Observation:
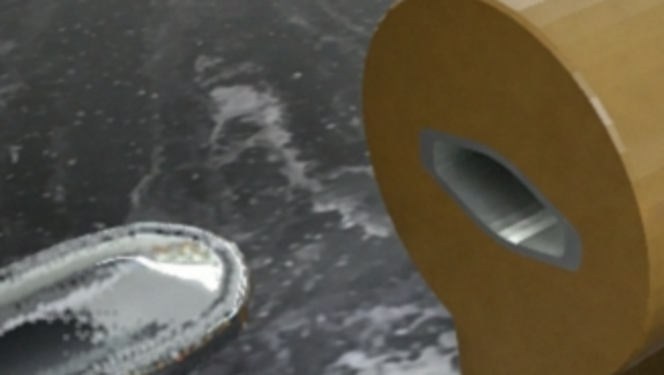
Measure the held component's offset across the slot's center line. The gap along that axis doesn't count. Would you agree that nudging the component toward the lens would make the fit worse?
No
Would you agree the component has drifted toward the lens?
No
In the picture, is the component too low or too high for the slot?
It's too high in the picture.
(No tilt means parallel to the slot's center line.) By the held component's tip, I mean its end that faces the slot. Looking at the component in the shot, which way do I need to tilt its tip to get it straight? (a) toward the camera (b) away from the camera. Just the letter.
b
